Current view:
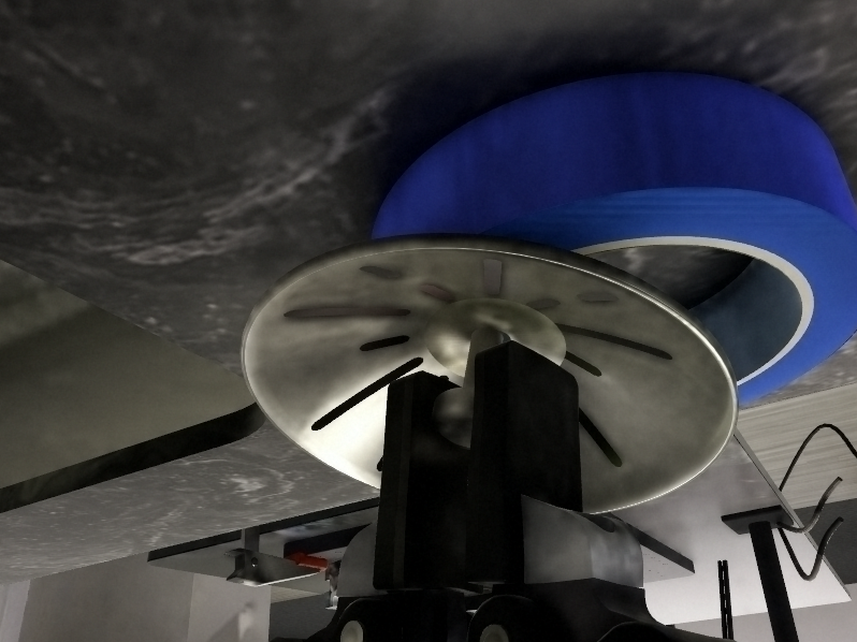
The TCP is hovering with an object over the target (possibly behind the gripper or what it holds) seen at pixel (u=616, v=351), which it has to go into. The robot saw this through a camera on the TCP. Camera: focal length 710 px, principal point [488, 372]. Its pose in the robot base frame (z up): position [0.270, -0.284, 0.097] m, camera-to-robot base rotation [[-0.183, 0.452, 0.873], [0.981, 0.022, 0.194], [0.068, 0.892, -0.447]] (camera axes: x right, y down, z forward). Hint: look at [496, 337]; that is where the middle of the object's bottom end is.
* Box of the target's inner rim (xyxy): [442, 244, 803, 420]
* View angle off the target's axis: 63°
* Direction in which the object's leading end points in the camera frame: [0.13, -0.82, 0.56]

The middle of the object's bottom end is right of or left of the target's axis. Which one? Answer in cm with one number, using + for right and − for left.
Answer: -2.37

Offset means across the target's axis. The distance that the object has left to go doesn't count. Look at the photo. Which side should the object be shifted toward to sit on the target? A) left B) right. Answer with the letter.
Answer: B

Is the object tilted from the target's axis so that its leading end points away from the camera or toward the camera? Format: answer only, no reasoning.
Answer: Away

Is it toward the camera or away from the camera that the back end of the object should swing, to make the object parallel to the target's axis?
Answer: Away

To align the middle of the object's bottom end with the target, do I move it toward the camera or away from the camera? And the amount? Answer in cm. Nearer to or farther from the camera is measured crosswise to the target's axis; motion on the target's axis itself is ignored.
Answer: Away, 2.27 cm
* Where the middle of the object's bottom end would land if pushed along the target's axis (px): [494, 313]

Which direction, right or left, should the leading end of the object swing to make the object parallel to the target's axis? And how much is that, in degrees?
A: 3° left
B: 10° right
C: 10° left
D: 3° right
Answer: C

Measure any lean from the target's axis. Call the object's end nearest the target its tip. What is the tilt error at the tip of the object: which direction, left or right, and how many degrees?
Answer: Right, 10°
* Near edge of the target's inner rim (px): [618, 247]
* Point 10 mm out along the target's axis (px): [623, 392]

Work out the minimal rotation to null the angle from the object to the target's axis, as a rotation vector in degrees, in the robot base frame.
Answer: [-13, 6, 0]

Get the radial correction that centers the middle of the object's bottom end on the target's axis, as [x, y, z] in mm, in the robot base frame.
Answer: [13.6, 29.8, 0.0]
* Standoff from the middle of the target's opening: 0.54 cm
